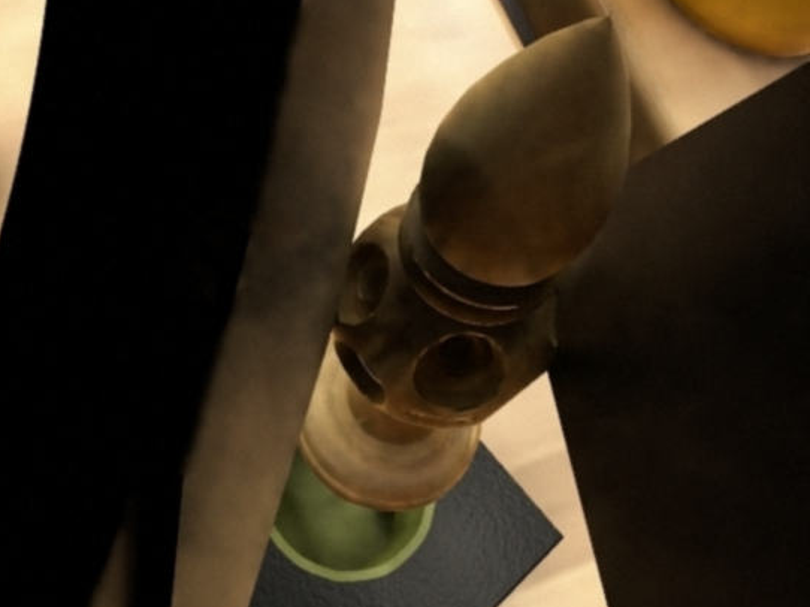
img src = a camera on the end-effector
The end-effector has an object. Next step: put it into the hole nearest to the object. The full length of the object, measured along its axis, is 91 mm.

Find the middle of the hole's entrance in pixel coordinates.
[345, 481]

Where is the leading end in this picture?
[383, 418]

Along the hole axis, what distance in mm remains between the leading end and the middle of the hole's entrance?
Hard to tell when looking along the axis: about 22 to 38 mm. A side view would settle it.

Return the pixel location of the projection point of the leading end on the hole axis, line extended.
[374, 455]

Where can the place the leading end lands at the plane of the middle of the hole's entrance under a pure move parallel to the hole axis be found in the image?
[354, 449]

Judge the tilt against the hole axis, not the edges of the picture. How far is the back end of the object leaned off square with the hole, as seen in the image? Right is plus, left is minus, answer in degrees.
-4°

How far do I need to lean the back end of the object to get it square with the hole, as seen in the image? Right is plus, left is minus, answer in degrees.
4°

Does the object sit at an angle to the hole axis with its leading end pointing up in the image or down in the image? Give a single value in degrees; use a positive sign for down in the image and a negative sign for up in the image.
1

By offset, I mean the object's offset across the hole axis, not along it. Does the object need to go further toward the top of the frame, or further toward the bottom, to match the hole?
Further toward the bottom

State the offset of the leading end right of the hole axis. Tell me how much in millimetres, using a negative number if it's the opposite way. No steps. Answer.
2

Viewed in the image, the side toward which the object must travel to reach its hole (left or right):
Left

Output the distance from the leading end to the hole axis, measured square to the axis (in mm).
6 mm
